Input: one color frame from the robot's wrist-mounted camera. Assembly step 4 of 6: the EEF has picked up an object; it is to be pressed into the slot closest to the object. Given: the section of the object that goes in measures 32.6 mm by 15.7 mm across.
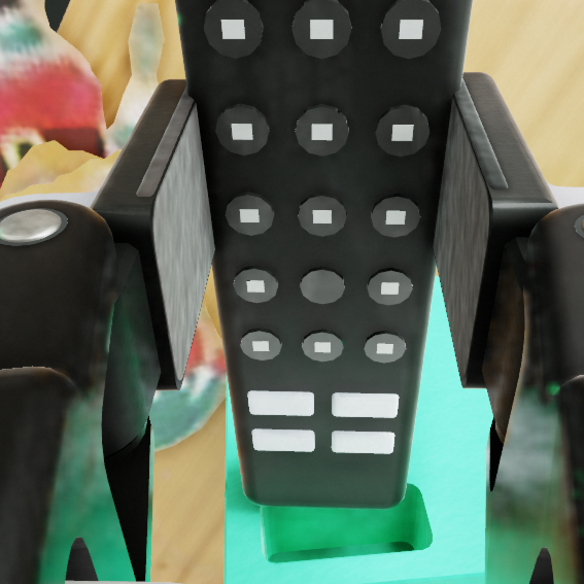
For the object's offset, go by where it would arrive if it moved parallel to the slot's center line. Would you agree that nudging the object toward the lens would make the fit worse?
No

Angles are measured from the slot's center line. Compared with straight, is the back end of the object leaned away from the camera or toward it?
Toward the camera

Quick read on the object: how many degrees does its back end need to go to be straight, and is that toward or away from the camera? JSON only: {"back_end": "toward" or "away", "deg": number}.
{"back_end": "away", "deg": 6}

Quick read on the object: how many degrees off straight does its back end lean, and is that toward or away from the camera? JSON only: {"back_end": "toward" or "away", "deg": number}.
{"back_end": "toward", "deg": 6}

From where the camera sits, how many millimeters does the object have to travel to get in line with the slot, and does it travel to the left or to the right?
3.9 mm, to the right

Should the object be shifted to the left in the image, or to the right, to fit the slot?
It should be shifted to the right.

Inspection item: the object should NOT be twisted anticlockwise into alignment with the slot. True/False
False

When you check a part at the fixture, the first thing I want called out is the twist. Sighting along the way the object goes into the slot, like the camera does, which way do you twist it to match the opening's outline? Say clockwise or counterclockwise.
counterclockwise

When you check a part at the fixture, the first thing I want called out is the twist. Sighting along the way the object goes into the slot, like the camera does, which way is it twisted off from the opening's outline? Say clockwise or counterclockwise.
clockwise
